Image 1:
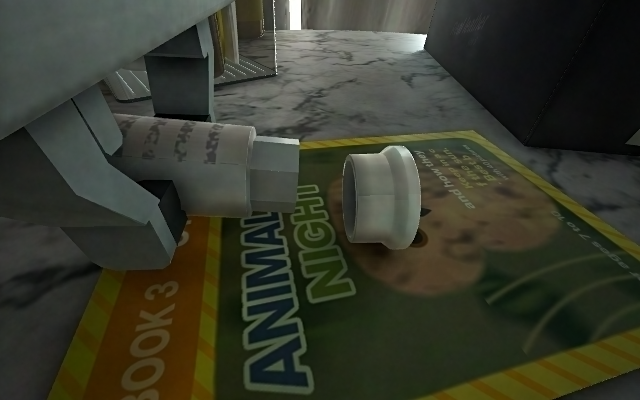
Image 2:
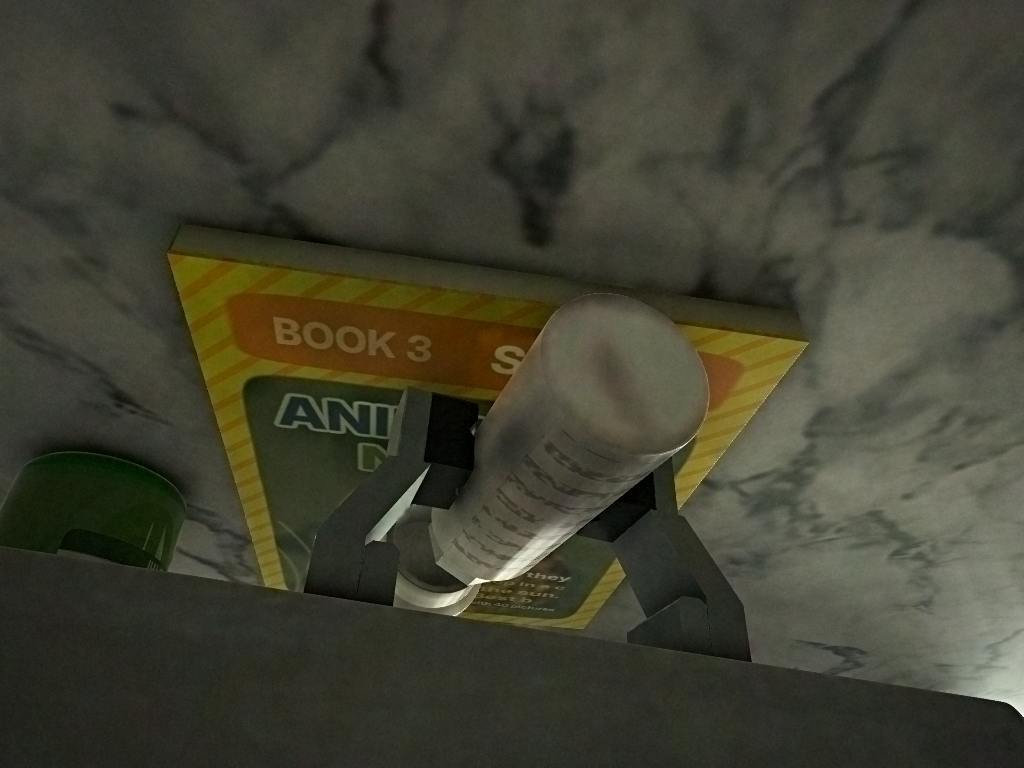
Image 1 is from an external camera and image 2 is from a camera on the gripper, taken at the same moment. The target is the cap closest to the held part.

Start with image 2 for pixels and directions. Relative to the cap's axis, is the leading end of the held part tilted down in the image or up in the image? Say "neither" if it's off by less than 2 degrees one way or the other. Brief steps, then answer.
Leading end at (474, 538)
50 mm back along its center line: (547, 457)
If it were straight, that would be at (551, 431)
The difference has a component of 25.7 px down in the image
At about 4.33 px/mm, that's 25.7 / 4.33 = 5.9 mm
Its back end leans asin(5.9 / 50) = 7° that way, so its leading end points up in the image
Final answer: Up
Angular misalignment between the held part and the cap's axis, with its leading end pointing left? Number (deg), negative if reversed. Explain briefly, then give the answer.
Leading end at (474, 538)
50 mm back along its center line: (547, 457)
If it were straight, that would be at (551, 431)
The difference has a component of 3.7 px left
At about 4.86 px/mm, that's 3.7 / 4.86 = 0.8 mm
Its back end leans asin(0.8 / 50) = 1° that way, so its leading end points right
Final answer: -1
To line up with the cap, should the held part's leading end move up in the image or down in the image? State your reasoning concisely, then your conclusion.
Leading end at (474, 538), cap at (439, 541)
Gap along the axis ≈ 16.8 mm
Pushed straight in, it lands at (455, 564)
Its miss has a component of 21.0 px down in the image
Scale that way ≈ 3.5 px/mm
Offset = 21.0 / 3.5 = 6.0 mm
Final answer: Up
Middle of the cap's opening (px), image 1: (348, 198)
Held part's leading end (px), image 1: (296, 176)
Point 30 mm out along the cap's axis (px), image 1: (256, 200)
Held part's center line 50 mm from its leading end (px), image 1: (128, 164)
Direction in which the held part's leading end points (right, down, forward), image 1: [0.99, 0.06, 0.15]
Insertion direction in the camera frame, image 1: [1.00, -0.02, 0.06]
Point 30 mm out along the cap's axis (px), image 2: (472, 488)
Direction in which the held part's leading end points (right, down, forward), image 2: [-0.32, 0.48, 0.81]
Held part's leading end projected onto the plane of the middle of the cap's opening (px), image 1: (347, 175)
